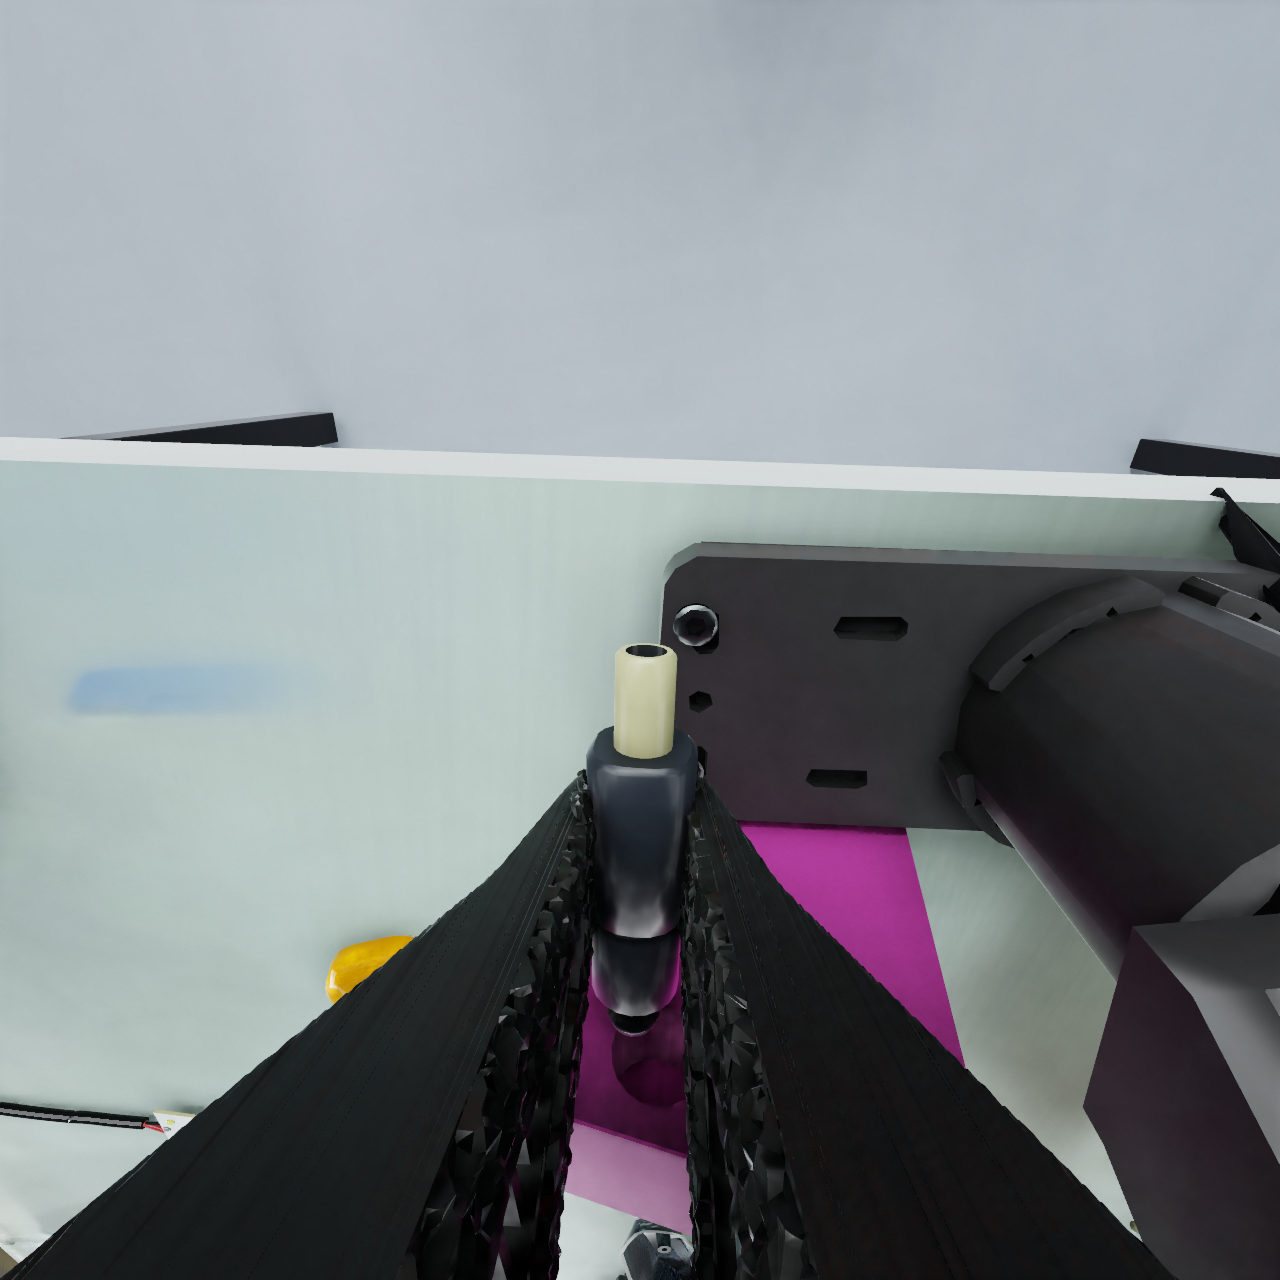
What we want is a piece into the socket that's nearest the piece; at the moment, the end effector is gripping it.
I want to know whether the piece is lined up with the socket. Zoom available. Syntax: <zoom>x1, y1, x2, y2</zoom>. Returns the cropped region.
<zoom>430, 750, 930, 1250</zoom>
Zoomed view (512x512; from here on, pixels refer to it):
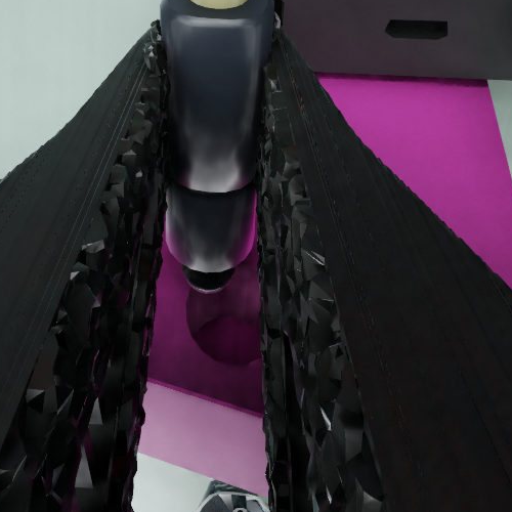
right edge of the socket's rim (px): (281, 315)
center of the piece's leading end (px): (208, 272)
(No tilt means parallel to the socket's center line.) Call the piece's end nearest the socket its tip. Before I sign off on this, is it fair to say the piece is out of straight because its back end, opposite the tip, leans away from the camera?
Yes
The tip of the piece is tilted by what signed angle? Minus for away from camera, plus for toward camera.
+9°
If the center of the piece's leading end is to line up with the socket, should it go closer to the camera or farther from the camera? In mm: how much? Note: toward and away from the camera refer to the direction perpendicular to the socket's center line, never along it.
4.0 mm closer
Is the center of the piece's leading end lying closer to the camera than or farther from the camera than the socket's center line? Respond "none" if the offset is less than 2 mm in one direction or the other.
farther
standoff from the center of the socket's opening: 2.7 mm
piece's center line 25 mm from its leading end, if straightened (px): (214, 171)
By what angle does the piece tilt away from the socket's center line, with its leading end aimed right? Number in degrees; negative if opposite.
1
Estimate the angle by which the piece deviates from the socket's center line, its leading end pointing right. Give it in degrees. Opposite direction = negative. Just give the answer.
1
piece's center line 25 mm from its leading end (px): (212, 151)
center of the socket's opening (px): (233, 309)
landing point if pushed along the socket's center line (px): (207, 281)
